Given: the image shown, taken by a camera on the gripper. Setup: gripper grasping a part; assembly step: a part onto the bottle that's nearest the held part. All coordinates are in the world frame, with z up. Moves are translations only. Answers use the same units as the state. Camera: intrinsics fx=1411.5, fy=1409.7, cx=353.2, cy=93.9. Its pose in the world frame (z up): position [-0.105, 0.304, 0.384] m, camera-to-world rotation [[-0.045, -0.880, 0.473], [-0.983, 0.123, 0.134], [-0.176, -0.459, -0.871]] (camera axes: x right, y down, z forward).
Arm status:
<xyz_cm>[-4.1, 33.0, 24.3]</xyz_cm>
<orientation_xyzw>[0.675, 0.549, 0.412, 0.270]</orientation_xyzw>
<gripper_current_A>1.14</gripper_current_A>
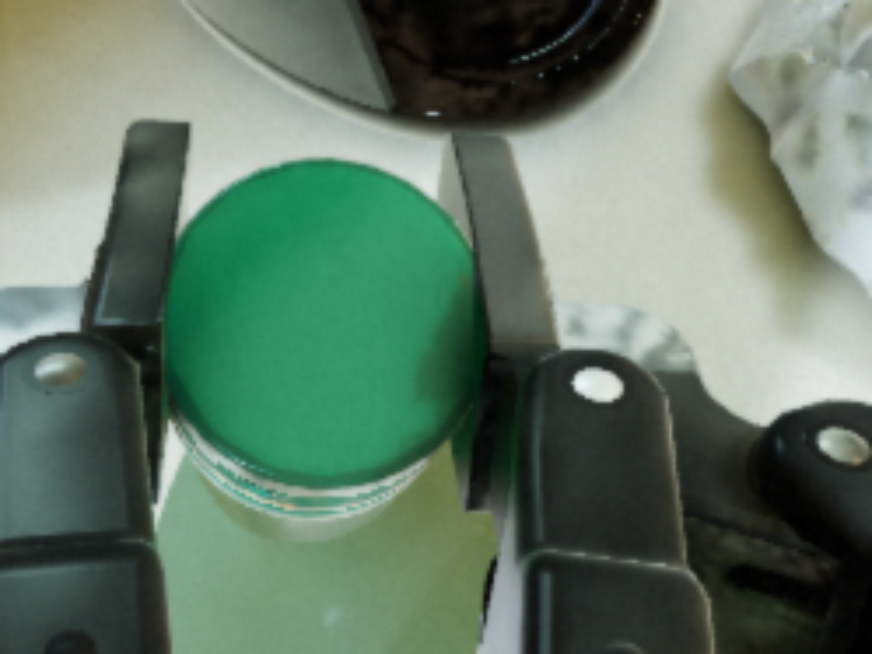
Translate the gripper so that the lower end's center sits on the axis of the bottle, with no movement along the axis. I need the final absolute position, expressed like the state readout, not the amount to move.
[-4.5, 33.2, 24.3]

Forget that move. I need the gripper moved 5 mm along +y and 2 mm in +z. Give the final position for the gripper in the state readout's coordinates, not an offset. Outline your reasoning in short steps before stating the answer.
Now at [-4.1, 33.0, 24.3]
Move by [0.0, 0.5, 0.2]
x: -4.1 + 0.0 = -4.1
y: 33.0 + 0.5 = 33.5
z: 24.3 + 0.2 = 24.5
Answer: [-4.1, 33.5, 24.5]
